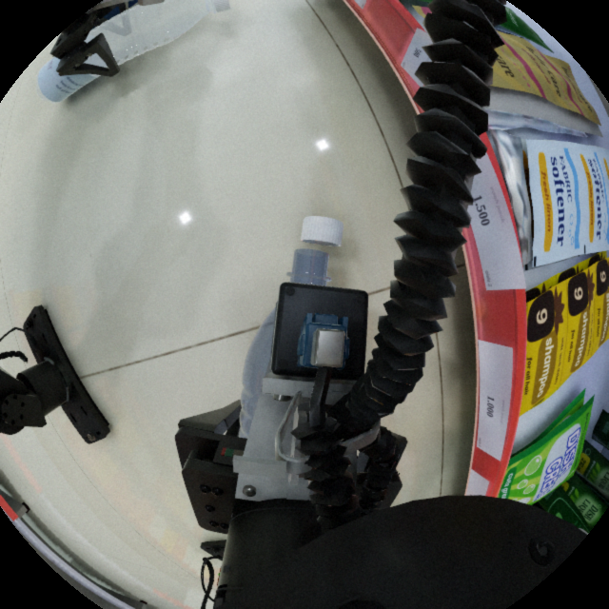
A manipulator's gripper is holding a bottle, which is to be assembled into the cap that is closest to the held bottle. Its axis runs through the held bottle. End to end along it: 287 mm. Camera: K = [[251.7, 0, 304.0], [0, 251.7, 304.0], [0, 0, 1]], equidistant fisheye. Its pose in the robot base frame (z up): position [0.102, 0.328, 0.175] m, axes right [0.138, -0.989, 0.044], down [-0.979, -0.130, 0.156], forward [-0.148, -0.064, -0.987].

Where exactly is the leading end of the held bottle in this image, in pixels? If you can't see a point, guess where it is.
[311, 253]
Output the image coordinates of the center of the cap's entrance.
[320, 242]
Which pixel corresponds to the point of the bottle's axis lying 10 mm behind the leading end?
[310, 266]
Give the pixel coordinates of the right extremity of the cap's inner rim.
[339, 245]
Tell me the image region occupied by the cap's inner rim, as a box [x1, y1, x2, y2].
[302, 239, 339, 246]
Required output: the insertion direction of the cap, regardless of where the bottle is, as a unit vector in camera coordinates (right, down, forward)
[0.14, -0.98, -0.15]
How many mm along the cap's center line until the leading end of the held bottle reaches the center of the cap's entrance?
8.7 mm
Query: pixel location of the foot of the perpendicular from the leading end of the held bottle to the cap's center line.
[319, 254]
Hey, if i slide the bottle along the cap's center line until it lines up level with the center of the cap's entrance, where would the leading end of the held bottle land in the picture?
[313, 241]
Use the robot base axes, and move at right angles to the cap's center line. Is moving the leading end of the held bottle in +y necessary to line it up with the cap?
No
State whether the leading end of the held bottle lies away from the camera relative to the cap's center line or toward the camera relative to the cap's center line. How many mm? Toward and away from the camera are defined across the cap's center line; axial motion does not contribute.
Hard to tell from this view: probably between 27.0 mm toward and 3.0 mm away. I'd look again from closer, or from another side.
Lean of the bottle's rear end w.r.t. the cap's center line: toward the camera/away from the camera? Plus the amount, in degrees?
9° toward
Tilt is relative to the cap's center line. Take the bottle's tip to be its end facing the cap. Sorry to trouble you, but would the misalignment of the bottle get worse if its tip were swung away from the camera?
Yes
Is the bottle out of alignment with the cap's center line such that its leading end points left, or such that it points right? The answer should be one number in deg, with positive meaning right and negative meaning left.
-1
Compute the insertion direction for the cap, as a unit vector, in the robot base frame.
[1.00, 0.00, 0.00]
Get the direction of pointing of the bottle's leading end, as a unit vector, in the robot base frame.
[0.99, 0.01, -0.15]
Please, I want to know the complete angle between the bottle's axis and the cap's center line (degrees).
9
